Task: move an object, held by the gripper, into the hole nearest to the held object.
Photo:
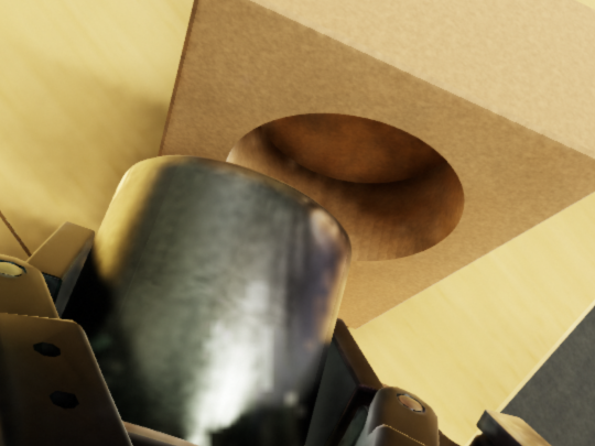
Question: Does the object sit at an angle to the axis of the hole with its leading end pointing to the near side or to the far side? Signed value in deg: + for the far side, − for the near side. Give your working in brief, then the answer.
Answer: If it were straight, the object would be seen about 60° from end-on
It's seen about 69° from end-on
Its rear end leans 69 - 60 = 9° to the far side, so its leading end points to the near side
Final answer: -9

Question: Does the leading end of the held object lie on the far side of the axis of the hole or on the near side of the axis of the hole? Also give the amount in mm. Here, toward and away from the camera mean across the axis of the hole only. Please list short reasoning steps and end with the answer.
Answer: Leading end at (239, 216), hole at (337, 200)
Gap along the axis ≈ 13.4 mm
Pushed straight in, it lands at (253, 172)
Its miss has a component of 5.2 px to the near side
Scale that way ≈ 2.33 px/mm
Offset = 5.2 / 2.33 = 2.2 mm
Final answer: 2.2 mm to the near side

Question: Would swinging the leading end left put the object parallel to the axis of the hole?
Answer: yes
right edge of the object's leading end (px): (352, 251)
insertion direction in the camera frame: [0.26, -0.88, 0.39]
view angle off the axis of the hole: 55 deg
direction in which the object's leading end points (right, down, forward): [0.30, -0.92, 0.24]
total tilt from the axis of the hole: 9 deg
